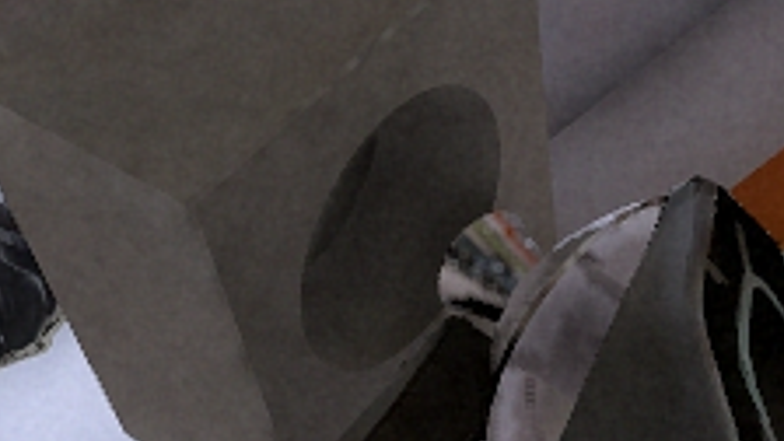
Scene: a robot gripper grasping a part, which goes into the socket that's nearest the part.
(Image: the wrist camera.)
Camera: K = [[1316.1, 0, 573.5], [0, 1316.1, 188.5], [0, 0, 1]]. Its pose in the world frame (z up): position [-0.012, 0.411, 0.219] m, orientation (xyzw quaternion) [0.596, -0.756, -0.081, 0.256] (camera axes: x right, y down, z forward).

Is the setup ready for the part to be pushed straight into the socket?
Not yet. Swing the part's back end 7.3° toward the top of the picture and 8.4° further from the camera, pivoting on its leading end. Shift the part 0.7 mm toward the bottom of the picture and 0.5 mm nearer to the camera. Then guide it straight in.

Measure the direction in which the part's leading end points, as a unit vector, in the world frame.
[0.23, 0.45, -0.86]

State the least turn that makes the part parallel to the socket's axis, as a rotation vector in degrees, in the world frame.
[11, -3, 1]
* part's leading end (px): (477, 258)
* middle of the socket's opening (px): (408, 230)
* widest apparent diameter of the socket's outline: 313 px
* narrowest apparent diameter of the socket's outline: 157 px
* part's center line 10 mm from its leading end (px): (538, 301)
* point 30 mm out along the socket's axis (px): (628, 339)
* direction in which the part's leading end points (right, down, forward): [-0.71, -0.44, 0.55]

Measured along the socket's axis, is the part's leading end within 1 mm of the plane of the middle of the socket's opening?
no
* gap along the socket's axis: 9.3 mm
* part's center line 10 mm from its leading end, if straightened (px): (549, 294)
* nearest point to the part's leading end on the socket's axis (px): (472, 262)
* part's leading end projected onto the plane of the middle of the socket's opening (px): (413, 226)
